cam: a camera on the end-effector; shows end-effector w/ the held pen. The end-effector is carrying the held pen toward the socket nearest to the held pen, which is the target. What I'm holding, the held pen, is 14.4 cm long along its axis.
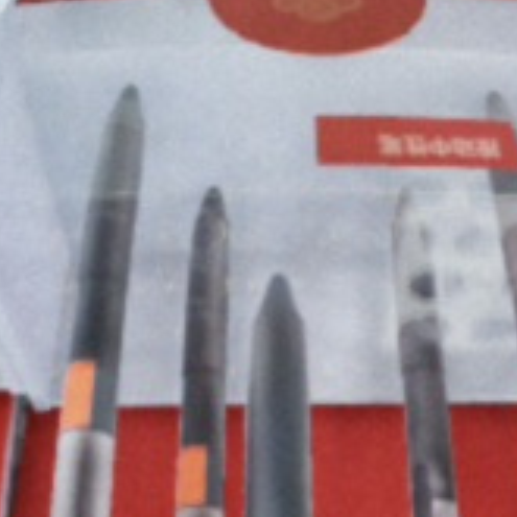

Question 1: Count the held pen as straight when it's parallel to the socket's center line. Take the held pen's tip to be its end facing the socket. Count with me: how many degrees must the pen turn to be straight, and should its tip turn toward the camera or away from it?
7 degrees, toward the camera.
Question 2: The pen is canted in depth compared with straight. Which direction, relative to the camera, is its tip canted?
Away from the camera
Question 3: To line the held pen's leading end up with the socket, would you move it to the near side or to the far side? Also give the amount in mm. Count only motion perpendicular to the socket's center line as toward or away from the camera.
near side, 2.5 mm
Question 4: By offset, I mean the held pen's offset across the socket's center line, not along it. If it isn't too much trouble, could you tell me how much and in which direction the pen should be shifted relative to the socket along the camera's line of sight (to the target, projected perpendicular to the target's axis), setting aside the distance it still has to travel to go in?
2.5 mm toward the camera
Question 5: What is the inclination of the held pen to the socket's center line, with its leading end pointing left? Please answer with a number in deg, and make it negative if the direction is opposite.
-1
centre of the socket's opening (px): [279, 233]
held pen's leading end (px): [278, 277]
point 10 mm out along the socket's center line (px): [279, 272]
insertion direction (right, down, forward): [-0.03, -0.87, 0.49]
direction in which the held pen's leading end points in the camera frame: [-0.01, -0.80, 0.59]
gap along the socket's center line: 9.1 mm
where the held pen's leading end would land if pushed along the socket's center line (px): [277, 242]
